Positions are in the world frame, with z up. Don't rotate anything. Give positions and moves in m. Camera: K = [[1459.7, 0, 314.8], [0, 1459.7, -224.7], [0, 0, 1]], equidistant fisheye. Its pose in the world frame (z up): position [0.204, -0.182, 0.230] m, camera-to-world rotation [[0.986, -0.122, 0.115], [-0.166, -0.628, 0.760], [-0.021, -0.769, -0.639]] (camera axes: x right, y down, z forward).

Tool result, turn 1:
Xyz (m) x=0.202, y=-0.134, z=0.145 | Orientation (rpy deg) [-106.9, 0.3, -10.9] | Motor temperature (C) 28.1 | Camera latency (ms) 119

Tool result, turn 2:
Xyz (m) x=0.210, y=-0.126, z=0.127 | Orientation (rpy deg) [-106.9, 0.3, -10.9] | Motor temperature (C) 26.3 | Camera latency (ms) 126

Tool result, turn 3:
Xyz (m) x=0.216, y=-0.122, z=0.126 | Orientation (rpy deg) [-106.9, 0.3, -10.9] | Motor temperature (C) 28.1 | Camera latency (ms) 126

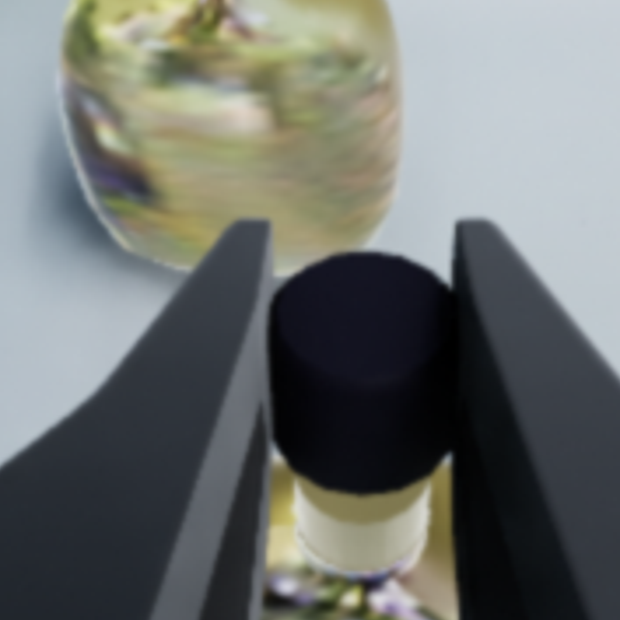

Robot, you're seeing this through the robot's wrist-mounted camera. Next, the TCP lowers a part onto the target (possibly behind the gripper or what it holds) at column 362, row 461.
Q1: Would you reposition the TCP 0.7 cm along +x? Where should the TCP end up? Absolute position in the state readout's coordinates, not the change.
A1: x=0.223, y=-0.122, z=0.126

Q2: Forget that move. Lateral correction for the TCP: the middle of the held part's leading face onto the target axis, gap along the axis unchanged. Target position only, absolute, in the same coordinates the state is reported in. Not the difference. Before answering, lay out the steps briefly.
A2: Now at x=0.216, y=-0.122, z=0.126
Move by x=0.000, y=-0.002, z=0.000
x: 0.216 + 0.000 = 0.216
y: -0.122 - 0.002 = -0.124
z: 0.126 + 0.000 = 0.126
Final answer: x=0.216, y=-0.124, z=0.126
